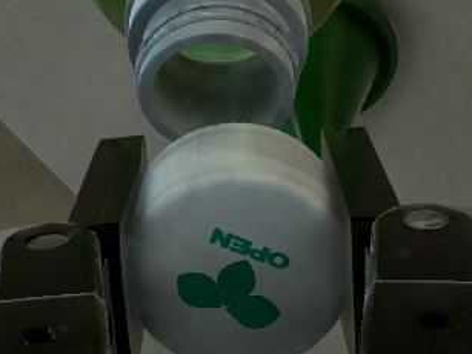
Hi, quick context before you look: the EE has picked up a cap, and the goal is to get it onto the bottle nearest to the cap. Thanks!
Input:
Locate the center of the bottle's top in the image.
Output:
[216, 95]
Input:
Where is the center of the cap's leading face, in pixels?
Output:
[237, 217]
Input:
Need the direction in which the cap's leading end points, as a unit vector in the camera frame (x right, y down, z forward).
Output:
[0.04, -0.33, 0.94]
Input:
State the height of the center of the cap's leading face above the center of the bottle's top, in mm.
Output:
27 mm
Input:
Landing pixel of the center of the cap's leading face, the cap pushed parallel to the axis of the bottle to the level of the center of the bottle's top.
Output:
[236, 96]
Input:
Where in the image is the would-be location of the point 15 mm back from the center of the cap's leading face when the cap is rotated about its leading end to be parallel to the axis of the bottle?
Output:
[237, 300]
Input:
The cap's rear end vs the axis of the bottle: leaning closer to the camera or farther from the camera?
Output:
closer
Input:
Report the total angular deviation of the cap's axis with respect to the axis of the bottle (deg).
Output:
20 deg
